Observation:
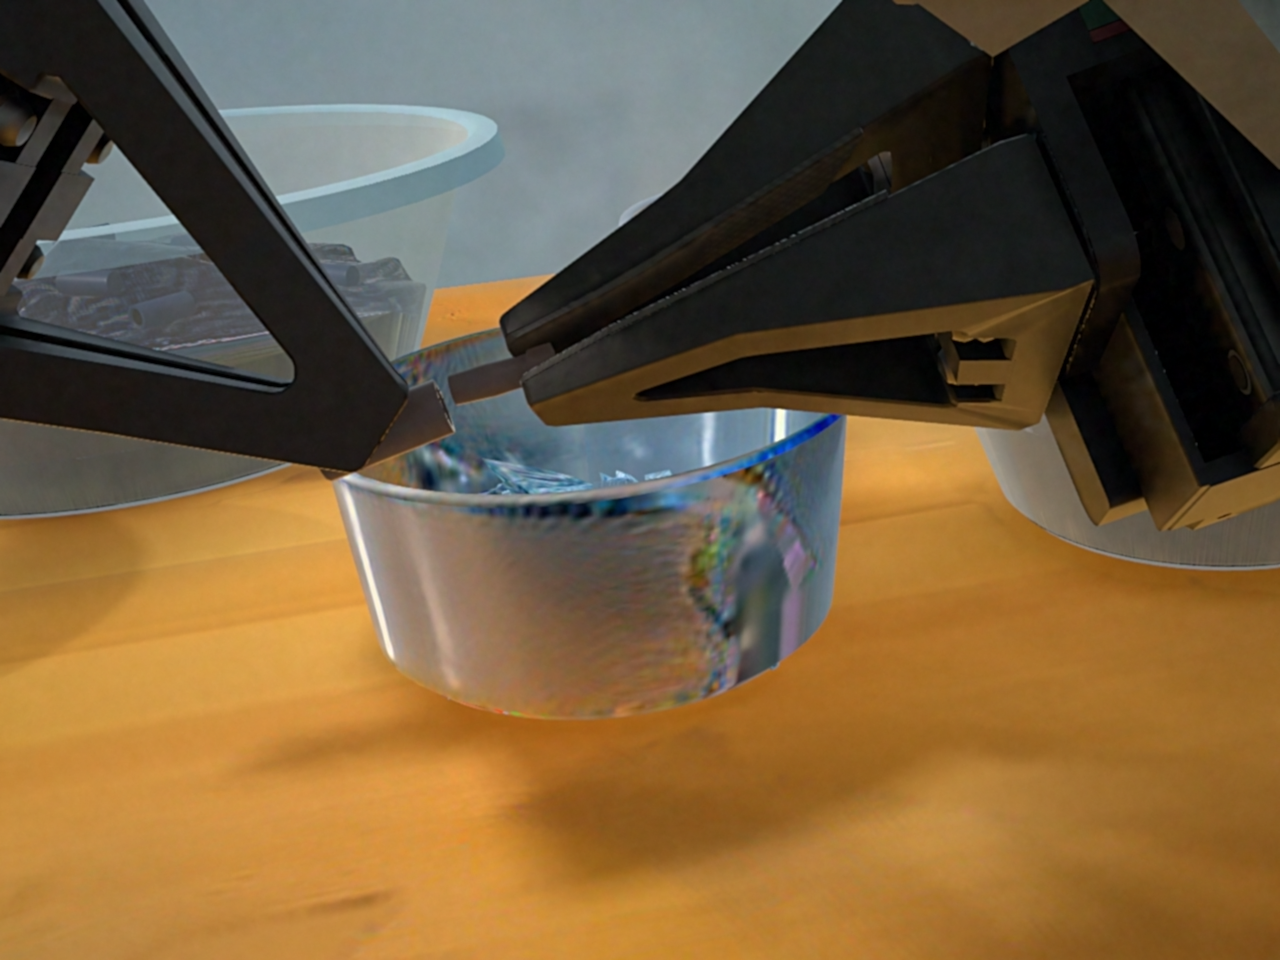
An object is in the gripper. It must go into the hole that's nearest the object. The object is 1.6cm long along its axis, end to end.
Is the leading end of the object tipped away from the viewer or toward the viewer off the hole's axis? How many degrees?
away, 3 degrees
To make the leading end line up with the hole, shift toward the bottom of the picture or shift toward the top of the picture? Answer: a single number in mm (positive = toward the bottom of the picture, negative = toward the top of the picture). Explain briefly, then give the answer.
Leading end at (452, 390), hole at (443, 406)
Gap along the axis ≈ 1.9 mm
Pushed straight in, it lands at (439, 395)
Its miss has a component of 11.3 px toward the top of the picture
Scale that way ≈ 6.78 px/mm
Offset = 11.3 / 6.78 = 1.7 mm
Answer: +1.7
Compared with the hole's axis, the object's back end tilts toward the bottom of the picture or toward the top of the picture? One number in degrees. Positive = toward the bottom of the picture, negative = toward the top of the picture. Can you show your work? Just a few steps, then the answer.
Leading end at (452, 390)
10 mm back along its center line: (516, 372)
If it were straight, that would be at (515, 366)
The difference has a component of 6.1 px toward the bottom of the picture
At about 6.78 px/mm, that's 6.1 / 6.78 = 0.9 mm
Its back end leans asin(0.9 / 10) = 5° that way, so its leading end points toward the top of the picture
Answer: +5
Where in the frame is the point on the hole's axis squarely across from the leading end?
(456, 401)
